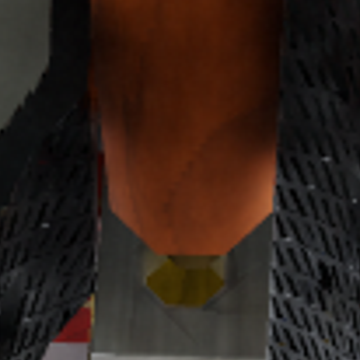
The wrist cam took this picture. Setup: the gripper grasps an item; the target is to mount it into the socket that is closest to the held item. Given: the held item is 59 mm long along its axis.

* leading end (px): [193, 252]
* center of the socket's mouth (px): [185, 264]
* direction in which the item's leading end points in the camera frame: [0.02, 0.51, 0.86]
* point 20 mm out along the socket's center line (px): [185, 153]
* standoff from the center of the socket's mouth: 0.0024 m
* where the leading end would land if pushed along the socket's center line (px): [193, 263]

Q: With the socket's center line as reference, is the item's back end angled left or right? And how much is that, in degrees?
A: 0.7° left

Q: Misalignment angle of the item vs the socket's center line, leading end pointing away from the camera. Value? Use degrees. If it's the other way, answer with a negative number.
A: 5.3

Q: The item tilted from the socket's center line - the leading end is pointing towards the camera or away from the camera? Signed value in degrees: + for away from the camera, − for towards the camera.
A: 5.3
